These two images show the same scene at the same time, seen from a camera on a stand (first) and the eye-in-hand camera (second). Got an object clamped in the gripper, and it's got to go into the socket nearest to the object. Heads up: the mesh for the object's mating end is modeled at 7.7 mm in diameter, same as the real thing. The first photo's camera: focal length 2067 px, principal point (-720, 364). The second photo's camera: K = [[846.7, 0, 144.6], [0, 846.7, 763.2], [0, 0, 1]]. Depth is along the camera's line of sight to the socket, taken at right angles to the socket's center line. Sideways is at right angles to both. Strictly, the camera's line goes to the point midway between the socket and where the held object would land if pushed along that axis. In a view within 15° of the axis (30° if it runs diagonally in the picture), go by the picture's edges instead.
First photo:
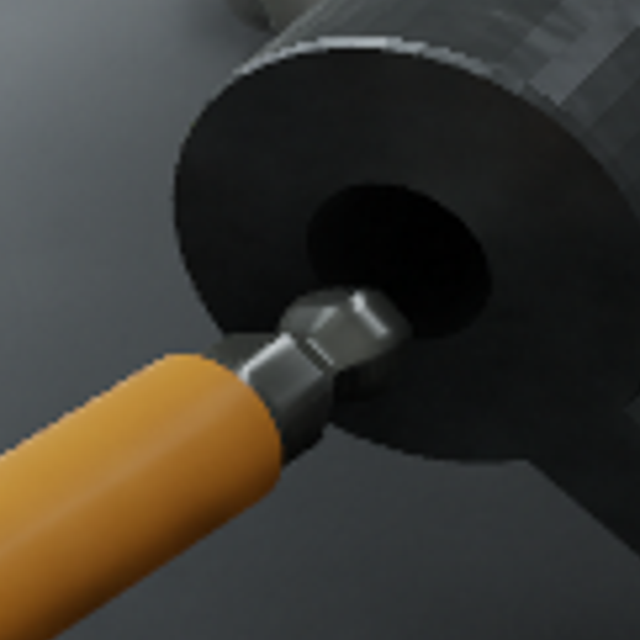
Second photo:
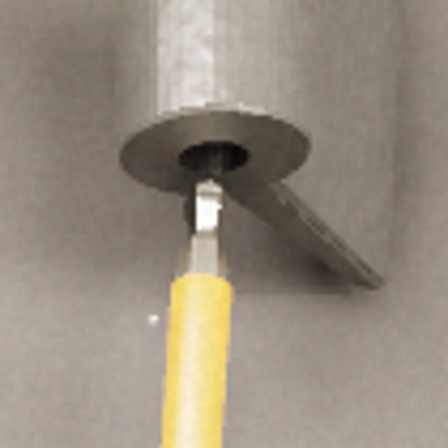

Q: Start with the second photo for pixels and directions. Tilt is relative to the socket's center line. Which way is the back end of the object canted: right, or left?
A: It's canted left.

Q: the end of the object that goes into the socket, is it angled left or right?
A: right

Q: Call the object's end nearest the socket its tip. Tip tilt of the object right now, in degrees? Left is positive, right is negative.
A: -4°

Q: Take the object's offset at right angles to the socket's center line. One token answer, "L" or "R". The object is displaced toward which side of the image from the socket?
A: L

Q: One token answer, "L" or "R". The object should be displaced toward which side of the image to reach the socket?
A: R

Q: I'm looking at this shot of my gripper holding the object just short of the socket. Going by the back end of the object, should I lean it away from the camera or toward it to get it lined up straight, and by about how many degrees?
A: Away from the camera, 8°

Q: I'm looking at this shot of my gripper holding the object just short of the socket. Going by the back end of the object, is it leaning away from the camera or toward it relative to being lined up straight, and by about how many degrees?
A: Toward the camera, 8°

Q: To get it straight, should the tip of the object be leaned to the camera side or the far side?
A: Lean it 8° to the camera side.

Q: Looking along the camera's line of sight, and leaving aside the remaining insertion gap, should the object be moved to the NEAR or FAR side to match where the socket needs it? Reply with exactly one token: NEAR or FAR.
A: NEAR

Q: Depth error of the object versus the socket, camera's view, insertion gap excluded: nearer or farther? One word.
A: farther
